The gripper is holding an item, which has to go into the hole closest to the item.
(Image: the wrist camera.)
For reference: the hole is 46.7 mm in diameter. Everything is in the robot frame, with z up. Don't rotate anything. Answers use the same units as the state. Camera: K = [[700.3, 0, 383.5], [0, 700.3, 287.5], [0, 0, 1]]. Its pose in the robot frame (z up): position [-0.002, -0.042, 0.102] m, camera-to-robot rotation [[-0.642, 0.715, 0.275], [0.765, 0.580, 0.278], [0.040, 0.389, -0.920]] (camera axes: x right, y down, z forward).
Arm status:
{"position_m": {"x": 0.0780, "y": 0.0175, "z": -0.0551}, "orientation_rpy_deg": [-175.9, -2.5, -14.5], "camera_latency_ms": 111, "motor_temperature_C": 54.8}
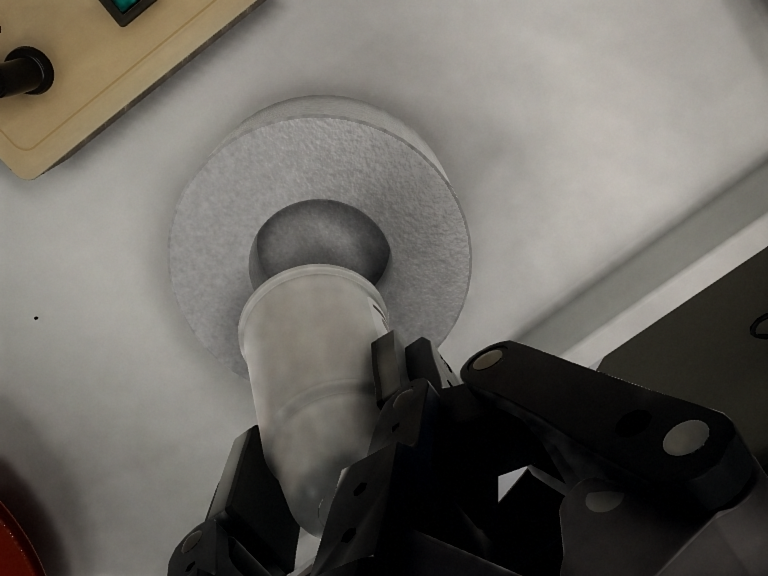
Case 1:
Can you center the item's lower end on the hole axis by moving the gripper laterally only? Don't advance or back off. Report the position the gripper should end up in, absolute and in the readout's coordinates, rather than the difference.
{"x": 0.0688, "y": 0.0117, "z": -0.0551}

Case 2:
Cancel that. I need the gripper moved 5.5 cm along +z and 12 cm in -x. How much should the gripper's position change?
{"x": -0.1200, "y": 0.0000, "z": 0.0550}
